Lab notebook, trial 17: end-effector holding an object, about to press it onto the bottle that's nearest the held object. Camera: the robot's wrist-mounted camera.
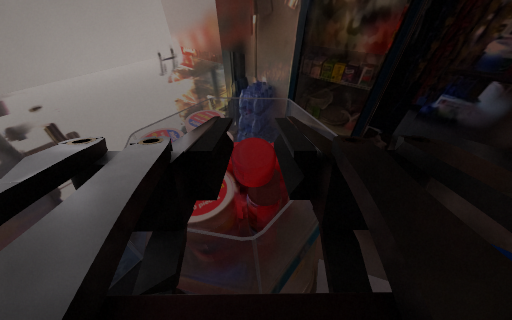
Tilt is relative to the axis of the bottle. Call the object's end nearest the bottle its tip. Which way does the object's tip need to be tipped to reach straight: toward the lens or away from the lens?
Toward the lens, by 9°.
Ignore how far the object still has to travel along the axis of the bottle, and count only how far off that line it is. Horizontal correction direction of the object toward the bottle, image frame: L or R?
R
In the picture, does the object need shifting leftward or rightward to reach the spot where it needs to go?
It needs shifting rightward.
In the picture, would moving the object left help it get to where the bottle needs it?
No
